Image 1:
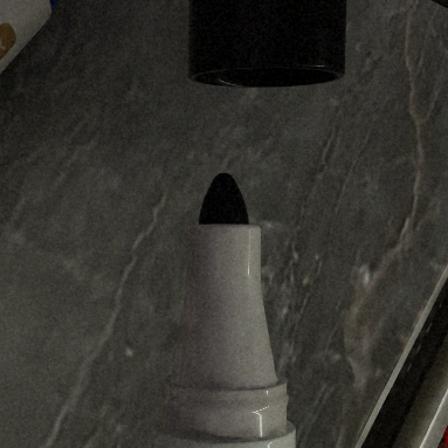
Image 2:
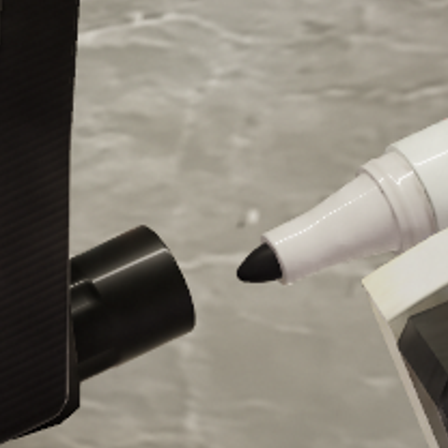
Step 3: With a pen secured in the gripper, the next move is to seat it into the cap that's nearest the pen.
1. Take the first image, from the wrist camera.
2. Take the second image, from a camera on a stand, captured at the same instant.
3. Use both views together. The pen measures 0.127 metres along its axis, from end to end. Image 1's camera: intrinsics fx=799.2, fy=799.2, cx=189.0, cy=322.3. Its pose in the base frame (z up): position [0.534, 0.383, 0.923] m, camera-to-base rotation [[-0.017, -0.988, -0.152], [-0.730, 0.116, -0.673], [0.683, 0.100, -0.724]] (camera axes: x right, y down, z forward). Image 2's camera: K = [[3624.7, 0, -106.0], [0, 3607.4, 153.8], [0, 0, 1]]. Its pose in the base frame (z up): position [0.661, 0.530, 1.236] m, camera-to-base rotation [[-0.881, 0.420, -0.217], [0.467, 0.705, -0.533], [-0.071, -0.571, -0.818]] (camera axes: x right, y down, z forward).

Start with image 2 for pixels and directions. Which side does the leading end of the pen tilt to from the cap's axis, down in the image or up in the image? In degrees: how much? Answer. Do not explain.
1° up

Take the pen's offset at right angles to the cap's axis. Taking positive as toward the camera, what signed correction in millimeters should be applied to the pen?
+1 mm

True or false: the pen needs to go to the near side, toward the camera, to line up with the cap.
True

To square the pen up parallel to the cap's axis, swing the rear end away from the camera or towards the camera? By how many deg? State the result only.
4° away

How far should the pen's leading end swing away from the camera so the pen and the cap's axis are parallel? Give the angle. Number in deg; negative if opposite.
-4

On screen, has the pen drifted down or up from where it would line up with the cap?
Down

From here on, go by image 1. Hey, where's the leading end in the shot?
[223, 172]

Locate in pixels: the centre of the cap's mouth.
[265, 78]

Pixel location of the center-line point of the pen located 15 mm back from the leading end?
[223, 333]

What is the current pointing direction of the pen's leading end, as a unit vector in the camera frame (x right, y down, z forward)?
[0.00, -1.00, -0.10]

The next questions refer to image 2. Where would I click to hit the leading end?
[237, 277]

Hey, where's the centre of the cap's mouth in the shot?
[166, 278]

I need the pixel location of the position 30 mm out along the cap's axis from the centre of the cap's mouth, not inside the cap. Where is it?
[381, 175]

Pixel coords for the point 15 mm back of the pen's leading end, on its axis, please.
[347, 226]

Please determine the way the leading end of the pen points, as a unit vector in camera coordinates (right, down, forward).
[-0.90, 0.40, -0.16]

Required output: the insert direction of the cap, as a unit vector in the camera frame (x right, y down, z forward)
[-0.88, 0.41, -0.23]

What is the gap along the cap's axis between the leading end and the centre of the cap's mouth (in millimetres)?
8

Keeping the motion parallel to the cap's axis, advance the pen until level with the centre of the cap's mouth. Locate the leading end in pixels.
[176, 306]

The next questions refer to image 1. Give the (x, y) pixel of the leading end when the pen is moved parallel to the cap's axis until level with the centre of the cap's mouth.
[224, 78]
